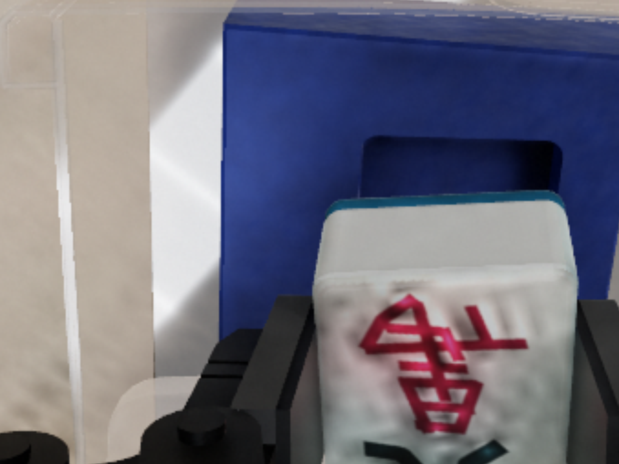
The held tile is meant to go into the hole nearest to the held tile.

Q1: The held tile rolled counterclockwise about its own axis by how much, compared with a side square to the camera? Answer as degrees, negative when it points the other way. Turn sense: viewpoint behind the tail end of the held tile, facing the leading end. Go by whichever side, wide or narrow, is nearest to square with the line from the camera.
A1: 0
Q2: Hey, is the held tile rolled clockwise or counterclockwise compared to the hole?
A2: Counterclockwise
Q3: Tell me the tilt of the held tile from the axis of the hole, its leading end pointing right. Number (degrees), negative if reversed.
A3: 0
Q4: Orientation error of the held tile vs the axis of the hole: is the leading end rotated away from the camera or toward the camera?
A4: Toward
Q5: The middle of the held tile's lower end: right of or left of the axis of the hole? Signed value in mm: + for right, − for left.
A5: -1
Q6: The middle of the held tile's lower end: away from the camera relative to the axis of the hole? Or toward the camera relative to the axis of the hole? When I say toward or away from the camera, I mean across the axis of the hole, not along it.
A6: Toward
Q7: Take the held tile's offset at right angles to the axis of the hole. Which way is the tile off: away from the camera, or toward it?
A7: toward
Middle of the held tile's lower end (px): (444, 312)
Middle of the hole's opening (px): (451, 250)
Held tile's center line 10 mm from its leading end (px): (444, 358)
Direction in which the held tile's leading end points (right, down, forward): [0.03, -0.45, 0.89]
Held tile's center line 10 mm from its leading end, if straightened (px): (445, 352)
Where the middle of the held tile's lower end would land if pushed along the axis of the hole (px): (443, 214)
